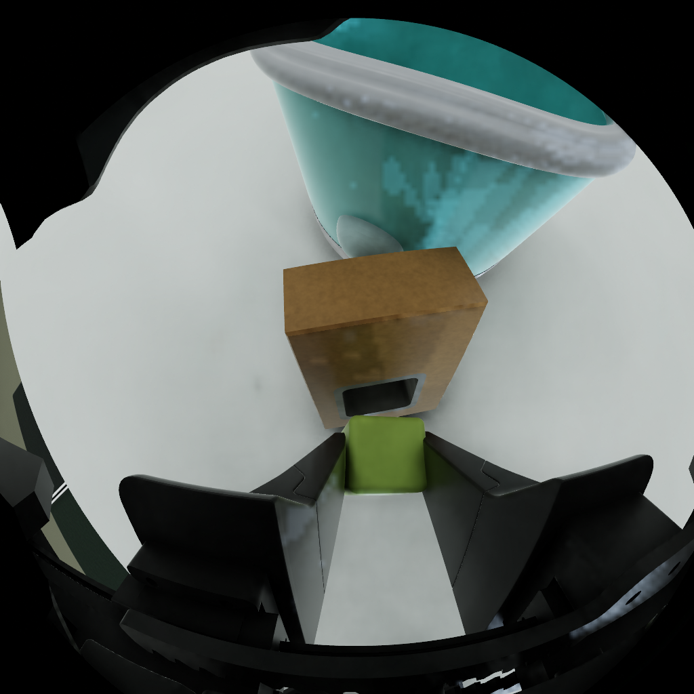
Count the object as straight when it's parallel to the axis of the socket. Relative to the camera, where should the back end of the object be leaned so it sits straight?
Toward the camera
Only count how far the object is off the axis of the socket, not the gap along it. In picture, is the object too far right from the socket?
No
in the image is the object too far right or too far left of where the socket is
too far left
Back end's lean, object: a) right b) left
b
